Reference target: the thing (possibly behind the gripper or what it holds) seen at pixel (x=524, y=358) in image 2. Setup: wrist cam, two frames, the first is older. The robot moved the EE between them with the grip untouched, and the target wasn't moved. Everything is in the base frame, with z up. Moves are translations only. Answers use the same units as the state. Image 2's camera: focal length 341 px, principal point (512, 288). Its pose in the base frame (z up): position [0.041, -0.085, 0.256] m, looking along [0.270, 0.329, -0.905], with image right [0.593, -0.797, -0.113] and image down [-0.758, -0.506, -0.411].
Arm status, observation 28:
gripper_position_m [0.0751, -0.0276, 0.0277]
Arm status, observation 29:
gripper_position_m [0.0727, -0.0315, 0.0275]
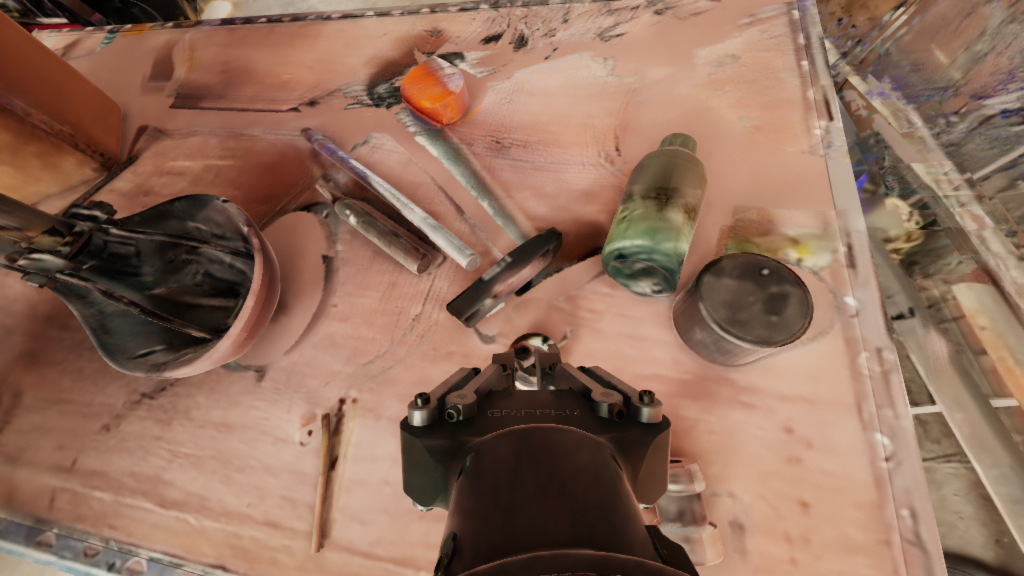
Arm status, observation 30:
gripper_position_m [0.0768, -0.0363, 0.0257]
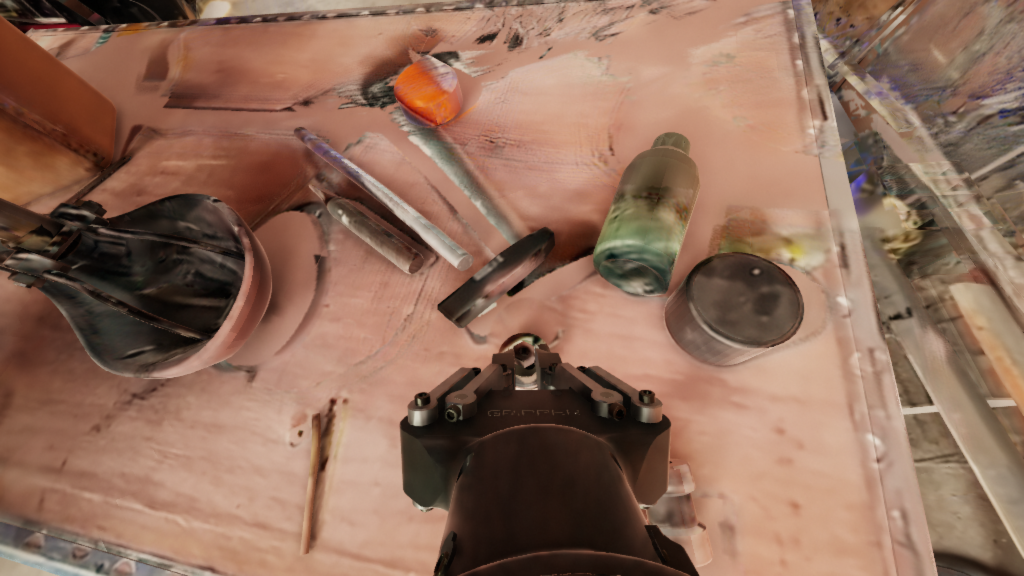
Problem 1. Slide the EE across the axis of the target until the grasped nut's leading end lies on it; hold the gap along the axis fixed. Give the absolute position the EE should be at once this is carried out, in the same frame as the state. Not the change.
[0.0769, -0.0363, 0.0257]

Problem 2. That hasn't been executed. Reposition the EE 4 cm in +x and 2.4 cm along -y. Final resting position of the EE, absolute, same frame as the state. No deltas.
[0.1168, -0.0603, 0.0257]
